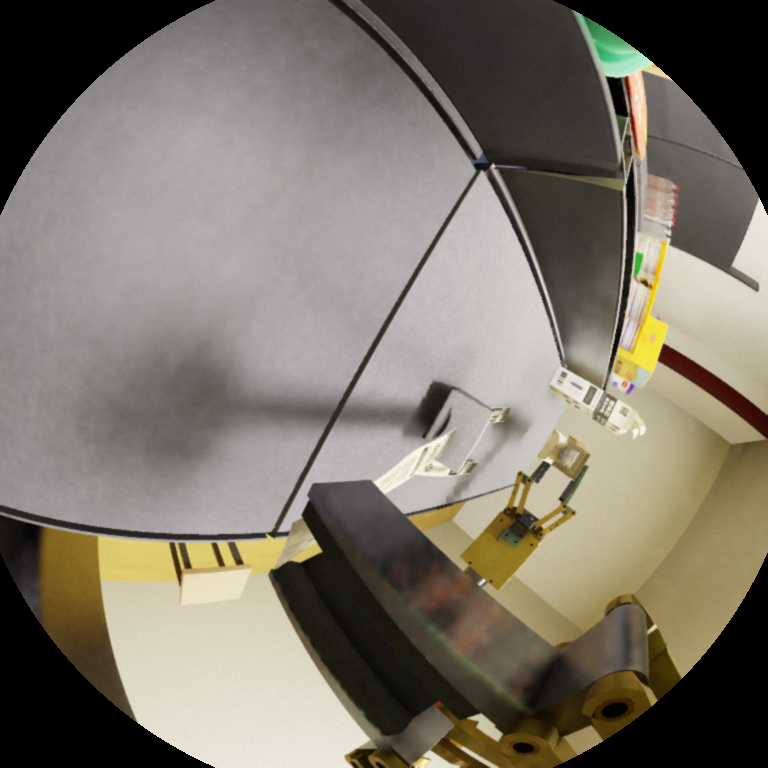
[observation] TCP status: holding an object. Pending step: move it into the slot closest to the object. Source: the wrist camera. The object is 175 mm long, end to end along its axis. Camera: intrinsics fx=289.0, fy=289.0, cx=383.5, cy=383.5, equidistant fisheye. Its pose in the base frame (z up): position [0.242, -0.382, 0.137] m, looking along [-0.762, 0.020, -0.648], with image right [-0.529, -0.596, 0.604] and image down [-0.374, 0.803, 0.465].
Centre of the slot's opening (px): [444, 424]
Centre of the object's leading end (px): [450, 441]
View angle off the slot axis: 11 degrees
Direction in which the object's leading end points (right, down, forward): [0.47, -0.01, 0.88]
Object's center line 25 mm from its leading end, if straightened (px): [444, 446]
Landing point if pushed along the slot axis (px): [451, 439]
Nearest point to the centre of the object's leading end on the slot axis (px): [442, 425]
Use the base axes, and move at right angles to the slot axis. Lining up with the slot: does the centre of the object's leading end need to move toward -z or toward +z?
-z
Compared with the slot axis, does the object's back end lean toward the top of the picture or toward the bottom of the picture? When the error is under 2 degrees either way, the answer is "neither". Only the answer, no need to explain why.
Down
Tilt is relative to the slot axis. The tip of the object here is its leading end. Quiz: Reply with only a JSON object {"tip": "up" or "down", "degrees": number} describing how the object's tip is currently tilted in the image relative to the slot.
{"tip": "up", "degrees": 3}
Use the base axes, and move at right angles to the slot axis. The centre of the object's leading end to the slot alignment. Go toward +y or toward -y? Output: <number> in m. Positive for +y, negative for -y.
-0.006
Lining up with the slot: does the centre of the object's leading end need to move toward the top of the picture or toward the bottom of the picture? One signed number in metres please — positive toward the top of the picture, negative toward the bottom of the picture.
0.013
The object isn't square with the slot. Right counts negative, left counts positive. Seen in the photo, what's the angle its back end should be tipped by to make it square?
-6°
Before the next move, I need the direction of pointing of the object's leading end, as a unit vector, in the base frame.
[-0.92, -0.27, -0.29]
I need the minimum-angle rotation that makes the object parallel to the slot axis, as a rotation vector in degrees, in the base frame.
[3, -3, -6]
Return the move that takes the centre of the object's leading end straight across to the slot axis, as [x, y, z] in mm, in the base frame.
[5.5, -6.5, -11.4]
